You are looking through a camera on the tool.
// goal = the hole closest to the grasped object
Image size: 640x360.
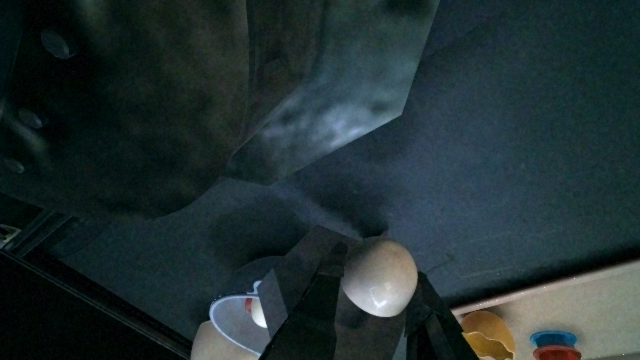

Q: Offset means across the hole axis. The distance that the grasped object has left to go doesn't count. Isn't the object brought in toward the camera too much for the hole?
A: No
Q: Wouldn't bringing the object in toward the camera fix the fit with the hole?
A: Yes
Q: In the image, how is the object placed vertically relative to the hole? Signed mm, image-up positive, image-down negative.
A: -4.1 mm
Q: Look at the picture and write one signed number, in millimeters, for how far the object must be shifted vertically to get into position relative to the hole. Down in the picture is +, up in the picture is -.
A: -4.1 mm
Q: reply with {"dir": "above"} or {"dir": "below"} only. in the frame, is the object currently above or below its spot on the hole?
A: {"dir": "below"}
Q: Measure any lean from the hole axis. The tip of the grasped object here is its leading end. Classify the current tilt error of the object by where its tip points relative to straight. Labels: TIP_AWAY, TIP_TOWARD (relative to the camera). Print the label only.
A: TIP_AWAY
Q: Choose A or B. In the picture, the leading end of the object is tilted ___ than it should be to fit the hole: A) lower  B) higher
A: A
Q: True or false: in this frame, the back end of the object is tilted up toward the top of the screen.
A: True
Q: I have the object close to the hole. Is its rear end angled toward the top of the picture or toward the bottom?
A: Top
